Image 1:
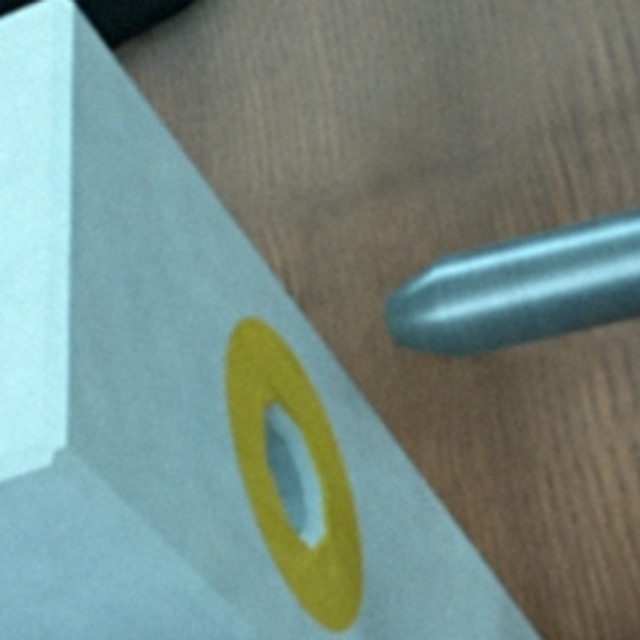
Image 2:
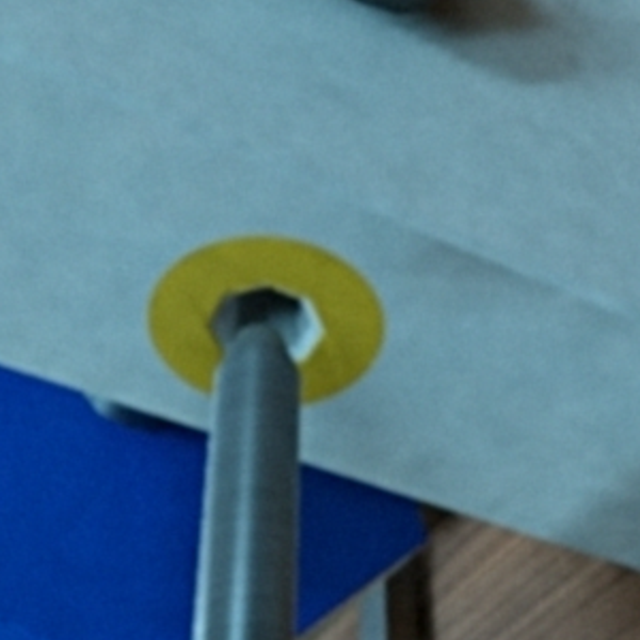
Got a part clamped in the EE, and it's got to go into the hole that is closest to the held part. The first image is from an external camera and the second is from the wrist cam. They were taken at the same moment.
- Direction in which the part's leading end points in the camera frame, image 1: [-0.92, 0.19, 0.33]

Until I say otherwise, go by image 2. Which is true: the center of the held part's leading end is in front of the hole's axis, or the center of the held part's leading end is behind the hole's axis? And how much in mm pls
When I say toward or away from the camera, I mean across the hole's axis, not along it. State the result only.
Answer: 9 mm in front

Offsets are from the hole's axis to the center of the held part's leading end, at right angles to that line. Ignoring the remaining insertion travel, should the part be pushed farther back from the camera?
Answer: Yes.

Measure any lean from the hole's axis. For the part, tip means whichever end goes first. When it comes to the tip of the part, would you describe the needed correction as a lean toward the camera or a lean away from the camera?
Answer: Away

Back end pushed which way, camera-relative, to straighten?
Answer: Toward the camera.
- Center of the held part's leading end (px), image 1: x=391, y=322
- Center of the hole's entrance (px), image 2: x=265, y=330
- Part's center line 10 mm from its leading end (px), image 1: x=515, y=293

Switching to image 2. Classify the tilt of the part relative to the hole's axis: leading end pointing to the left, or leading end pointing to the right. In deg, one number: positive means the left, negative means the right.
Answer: 1
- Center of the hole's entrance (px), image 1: x=297, y=474
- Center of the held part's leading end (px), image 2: x=261, y=336
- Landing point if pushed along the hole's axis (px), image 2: x=266, y=263
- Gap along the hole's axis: 10 mm
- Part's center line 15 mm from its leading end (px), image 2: x=253, y=469
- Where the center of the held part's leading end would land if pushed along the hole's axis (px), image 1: x=271, y=363
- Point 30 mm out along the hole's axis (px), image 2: x=247, y=563
